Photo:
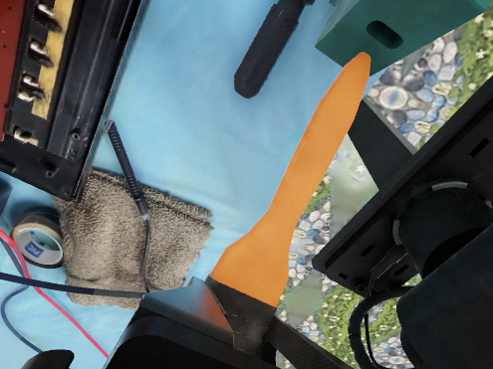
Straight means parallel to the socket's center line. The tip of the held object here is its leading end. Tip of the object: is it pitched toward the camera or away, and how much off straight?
Away, 2°

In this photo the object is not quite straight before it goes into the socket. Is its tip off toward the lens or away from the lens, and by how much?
Away from the lens, 2°

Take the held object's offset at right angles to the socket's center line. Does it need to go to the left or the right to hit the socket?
right

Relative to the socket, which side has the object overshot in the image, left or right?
Left

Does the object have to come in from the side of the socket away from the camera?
Yes
